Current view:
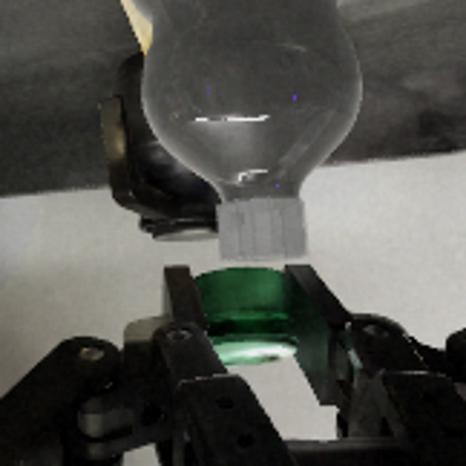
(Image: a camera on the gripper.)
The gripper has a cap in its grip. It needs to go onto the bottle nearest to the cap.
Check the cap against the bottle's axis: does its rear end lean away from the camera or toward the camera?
toward
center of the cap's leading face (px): (234, 285)
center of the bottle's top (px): (265, 259)
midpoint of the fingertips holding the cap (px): (234, 297)
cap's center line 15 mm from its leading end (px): (241, 337)
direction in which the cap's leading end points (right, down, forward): [-0.03, -0.89, 0.45]
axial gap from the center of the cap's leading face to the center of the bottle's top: 6.9 mm
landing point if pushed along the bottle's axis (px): (233, 261)
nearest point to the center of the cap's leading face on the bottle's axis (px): (267, 283)
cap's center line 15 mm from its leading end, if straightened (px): (238, 339)
